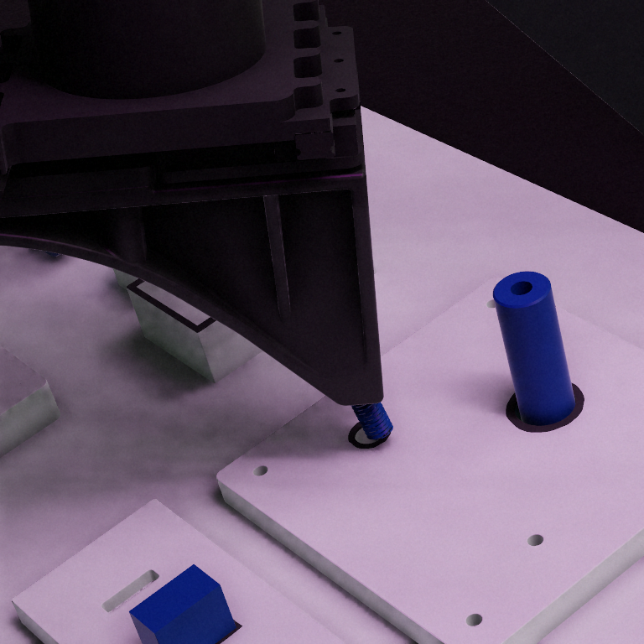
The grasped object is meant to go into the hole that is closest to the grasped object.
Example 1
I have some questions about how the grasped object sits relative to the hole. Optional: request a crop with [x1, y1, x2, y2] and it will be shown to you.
[320, 380, 430, 490]
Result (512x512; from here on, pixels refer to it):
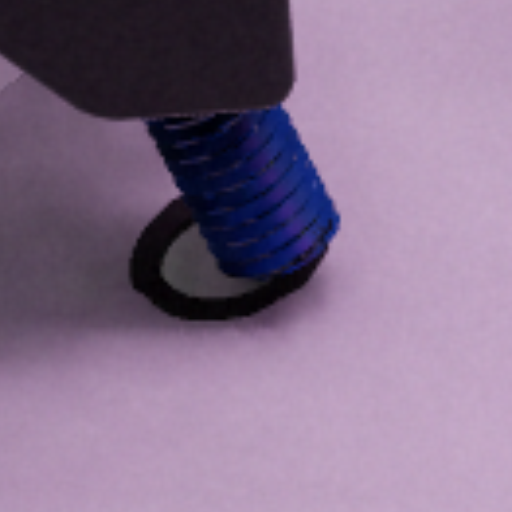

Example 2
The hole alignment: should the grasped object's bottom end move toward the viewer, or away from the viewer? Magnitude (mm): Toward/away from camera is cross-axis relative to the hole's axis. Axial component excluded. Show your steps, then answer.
Lower end at [280, 243], hole at [229, 249]
Gap along the axis ≈ 4.0 mm
Pushed straight in, it lands at [294, 293]
Its miss has a component of 60.3 px toward the viewer
Scale that way ≈ 10.71 px/mm
Offset = 60.3 / 10.71 = 5.6 mm
Final answer: 5.6 mm away

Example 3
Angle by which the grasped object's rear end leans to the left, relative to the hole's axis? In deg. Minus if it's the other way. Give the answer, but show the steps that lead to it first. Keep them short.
Lower end at [280, 243]
10 mm back along its center line: [212, 112]
If it were straight, that would be at [244, 117]
The difference has a component of 28.7 px to the left
At about 16.98 px/mm, that's 28.7 / 16.98 = 1.7 mm
Its rear end leans asin(1.7 / 10) = 10° that way, so its lower end points to the right
Final answer: 10

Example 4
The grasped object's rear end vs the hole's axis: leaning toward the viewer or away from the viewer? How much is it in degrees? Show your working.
Lower end at [280, 243]
10 mm back along its center line: [212, 112]
If it were straight, that would be at [244, 117]
The difference has a component of 17.9 px away from the viewer
At about 10.67 px/mm, that's 17.9 / 10.67 = 1.7 mm
Its rear end leans asin(1.7 / 10) = 10° that way, so its lower end points toward the viewer
Final answer: 10° away
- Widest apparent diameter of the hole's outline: 144 px
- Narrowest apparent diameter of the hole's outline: 91 px
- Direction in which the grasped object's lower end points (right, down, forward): [0.41, 0.80, 0.44]
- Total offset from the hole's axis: 6.4 mm
